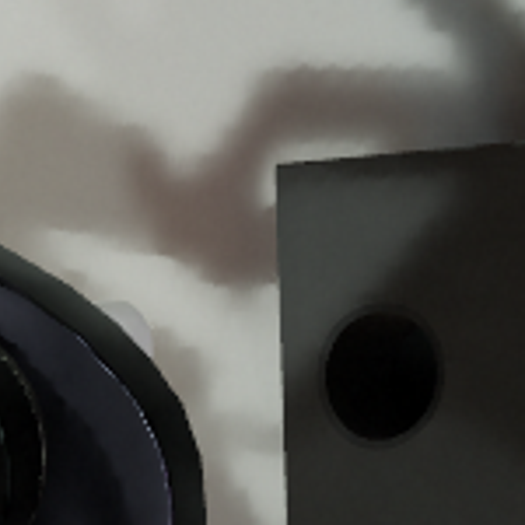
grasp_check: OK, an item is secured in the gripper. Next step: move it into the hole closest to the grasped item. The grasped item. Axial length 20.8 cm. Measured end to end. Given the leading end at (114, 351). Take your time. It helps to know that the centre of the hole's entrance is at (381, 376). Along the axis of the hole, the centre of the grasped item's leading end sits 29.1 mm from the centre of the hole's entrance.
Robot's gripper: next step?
Tilt the item's back end 8° toward the top of the picture and 7° to the near side, pivoting on its leading end. Shift the item 10 mm to the near side. Then push it straight in.
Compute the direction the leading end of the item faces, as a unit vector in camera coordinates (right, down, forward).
[0.59, 0.09, 0.80]
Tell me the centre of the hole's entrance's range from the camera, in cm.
22.0 cm
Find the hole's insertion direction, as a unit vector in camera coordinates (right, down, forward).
[0.47, 0.23, 0.85]
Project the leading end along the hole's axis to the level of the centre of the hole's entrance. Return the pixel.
(280, 365)
